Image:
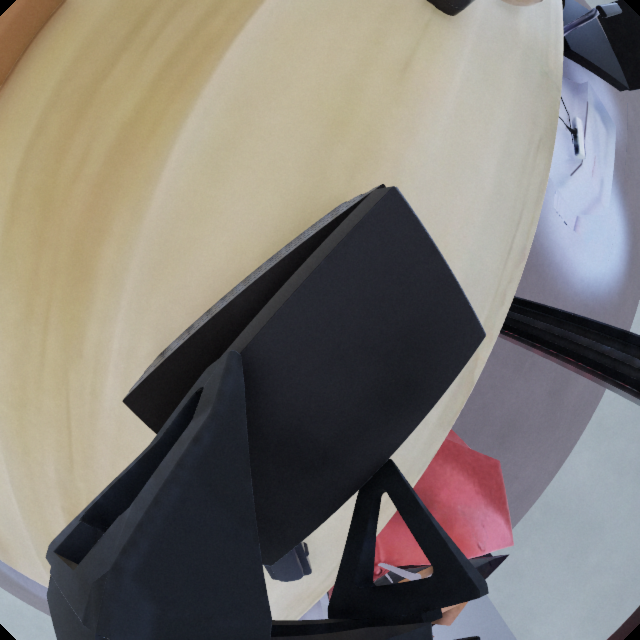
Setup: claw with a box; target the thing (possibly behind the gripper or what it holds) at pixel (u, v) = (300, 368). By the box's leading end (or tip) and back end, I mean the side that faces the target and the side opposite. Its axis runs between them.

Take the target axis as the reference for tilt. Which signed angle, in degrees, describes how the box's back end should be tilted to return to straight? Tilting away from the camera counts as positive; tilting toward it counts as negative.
-4°

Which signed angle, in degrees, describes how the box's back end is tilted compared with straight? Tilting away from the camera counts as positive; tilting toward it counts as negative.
+4°

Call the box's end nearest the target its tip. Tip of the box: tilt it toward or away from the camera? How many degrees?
Away, 4°

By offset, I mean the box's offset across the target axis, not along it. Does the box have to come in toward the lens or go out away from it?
in

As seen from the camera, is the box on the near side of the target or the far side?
far

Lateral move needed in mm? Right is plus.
3.0 mm

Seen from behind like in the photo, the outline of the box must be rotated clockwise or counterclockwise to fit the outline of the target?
clockwise

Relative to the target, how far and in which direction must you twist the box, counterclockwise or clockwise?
Twist it 8° clockwise.

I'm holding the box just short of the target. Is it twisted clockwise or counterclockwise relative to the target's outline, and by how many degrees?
Counterclockwise, 8 degrees.

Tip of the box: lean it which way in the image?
Right

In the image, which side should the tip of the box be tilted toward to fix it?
Right
